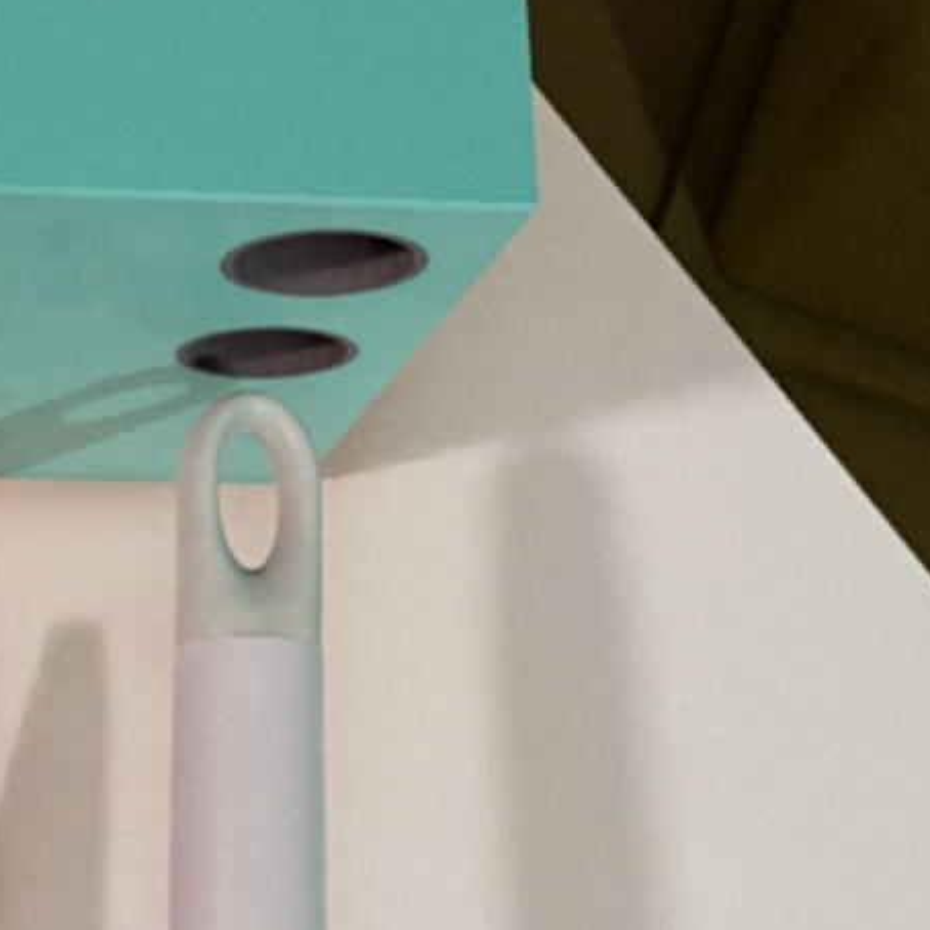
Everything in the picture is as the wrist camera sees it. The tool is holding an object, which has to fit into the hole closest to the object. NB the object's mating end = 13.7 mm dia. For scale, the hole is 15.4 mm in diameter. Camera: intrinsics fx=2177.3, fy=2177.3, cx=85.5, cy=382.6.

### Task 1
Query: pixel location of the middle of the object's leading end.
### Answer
(248, 393)

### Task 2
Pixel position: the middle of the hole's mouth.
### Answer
(266, 353)

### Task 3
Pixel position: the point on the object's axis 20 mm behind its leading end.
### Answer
(248, 601)

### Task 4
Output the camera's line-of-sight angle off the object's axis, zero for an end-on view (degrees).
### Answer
71

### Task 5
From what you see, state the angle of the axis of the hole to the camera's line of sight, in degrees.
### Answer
73

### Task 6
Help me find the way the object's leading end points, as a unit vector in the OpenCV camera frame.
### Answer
[0.02, -0.94, 0.33]

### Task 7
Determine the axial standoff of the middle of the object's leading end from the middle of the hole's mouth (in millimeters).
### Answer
3.8

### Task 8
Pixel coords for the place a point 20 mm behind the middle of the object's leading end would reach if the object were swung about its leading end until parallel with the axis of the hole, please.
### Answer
(253, 604)

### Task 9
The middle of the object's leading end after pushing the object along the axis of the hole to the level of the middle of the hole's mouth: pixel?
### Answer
(247, 355)

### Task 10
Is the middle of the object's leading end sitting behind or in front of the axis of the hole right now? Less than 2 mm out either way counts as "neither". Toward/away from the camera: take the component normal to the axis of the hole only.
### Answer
neither

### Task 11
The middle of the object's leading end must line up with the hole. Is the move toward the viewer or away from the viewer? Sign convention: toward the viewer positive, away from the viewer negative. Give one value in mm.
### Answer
0.4

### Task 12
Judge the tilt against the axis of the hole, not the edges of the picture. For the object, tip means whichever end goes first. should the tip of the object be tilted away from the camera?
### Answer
no

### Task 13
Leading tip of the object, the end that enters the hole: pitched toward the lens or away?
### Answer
Away

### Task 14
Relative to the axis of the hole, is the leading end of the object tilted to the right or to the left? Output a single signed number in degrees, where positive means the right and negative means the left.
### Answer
1
